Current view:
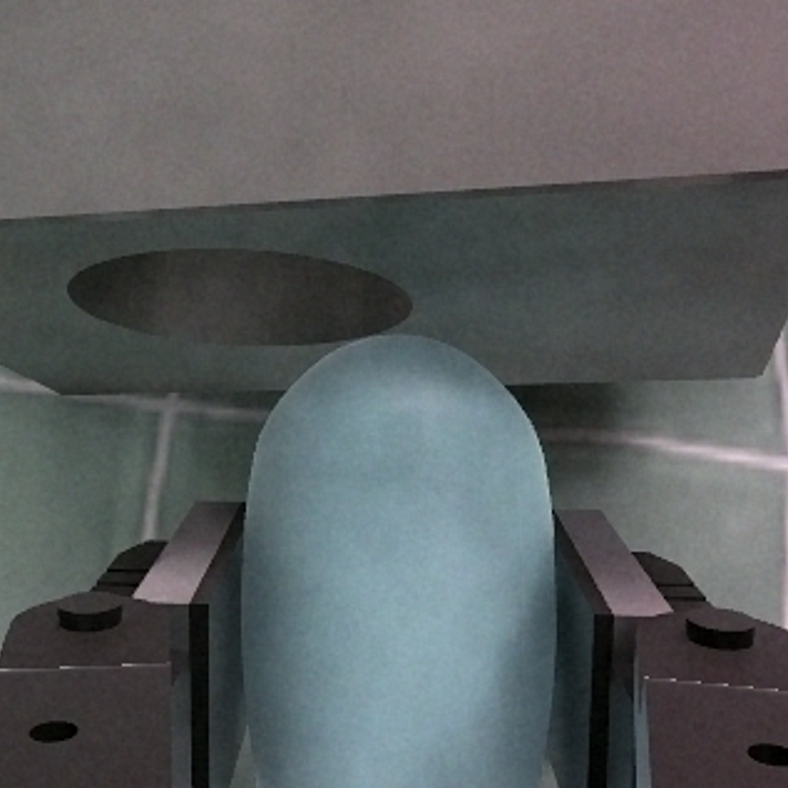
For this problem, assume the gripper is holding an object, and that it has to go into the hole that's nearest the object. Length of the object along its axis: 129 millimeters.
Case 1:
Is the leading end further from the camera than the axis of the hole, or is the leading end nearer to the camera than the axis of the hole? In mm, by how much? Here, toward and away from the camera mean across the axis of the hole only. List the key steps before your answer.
Leading end at [397, 343], hole at [241, 304]
Gap along the axis ≈ 3.2 mm
Pushed straight in, it lands at [398, 314]
Its miss has a component of 5.8 px further from the camera
Scale that way ≈ 2.63 px/mm
Offset = 5.8 / 2.63 = 2.2 mm
Final answer: Further, 2.2 mm

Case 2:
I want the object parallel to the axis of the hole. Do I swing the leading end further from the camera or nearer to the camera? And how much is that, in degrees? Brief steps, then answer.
If it were straight, the object would be seen about 75° from end-on
It's seen about 68° from end-on
Its tail end leans 75 - 68 = 7° nearer to the camera, so its leading end points further from the camera
Final answer: Nearer, 7°
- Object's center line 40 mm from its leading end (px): [397, 726]
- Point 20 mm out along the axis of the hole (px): [232, 488]
